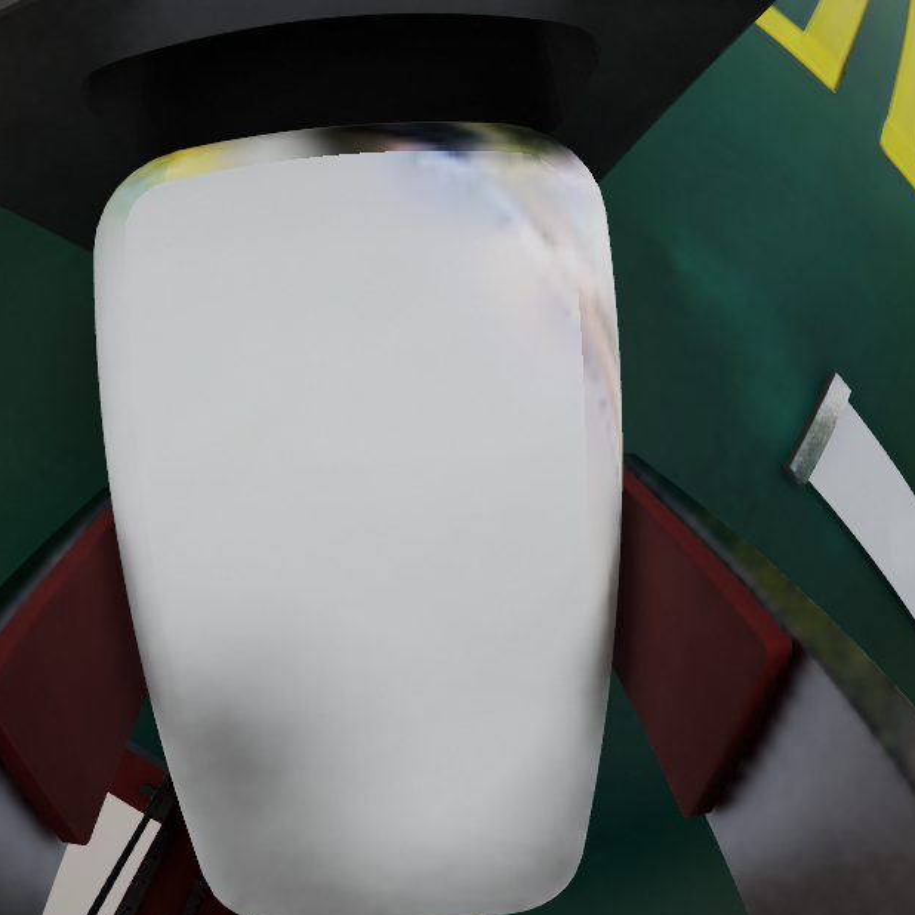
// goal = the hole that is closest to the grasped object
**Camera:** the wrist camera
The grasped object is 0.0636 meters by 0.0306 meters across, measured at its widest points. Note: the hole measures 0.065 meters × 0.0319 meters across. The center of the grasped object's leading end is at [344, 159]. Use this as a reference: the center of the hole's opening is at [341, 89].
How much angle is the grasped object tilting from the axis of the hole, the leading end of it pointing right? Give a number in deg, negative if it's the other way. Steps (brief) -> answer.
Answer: Leading end at [344, 159]
50 mm back along its center line: [368, 512]
If it were straight, that would be at [365, 514]
The difference has a component of 2.7 px right
At about 7.47 px/mm, that's 2.7 / 7.47 = 0.4 mm
Its back end leans asin(0.4 / 50) = 0° that way
Answer: 0
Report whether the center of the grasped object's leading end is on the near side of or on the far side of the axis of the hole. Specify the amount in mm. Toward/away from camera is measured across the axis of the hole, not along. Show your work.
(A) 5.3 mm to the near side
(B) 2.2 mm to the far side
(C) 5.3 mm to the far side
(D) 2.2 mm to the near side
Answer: Leading end at [344, 159], hole at [341, 89]
Gap along the axis ≈ 9.0 mm
Pushed straight in, it lands at [341, 109]
Its miss has a component of 19.4 px to the far side
Scale that way ≈ 3.67 px/mm
Offset = 19.4 / 3.67 = 5.3 mm
Answer: C
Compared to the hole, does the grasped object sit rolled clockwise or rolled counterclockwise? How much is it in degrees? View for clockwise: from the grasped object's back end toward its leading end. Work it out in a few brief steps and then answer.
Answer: Across its leading end, its midline runs from [165, 187] to [527, 158]
Matched to the hole, that would run from [166, 188] to [528, 157]
So it's rolled about 1° clockwise
Answer: 1° clockwise
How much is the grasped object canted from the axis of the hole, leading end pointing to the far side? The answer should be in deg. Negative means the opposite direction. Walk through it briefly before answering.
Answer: If it were straight, the grasped object would be seen about 62° from end-on
It's seen about 63° from end-on
Its back end leans 63 - 62 = 1° to the far side, so its leading end points to the near side
Answer: -1
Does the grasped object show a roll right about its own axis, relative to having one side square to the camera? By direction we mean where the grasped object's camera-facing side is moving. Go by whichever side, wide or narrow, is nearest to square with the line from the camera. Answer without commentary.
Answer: no
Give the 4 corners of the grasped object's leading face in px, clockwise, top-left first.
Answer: [131, 153], [552, 118], [509, 189], [192, 214]
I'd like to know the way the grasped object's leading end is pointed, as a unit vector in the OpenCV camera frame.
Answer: [-0.07, -0.96, -0.27]
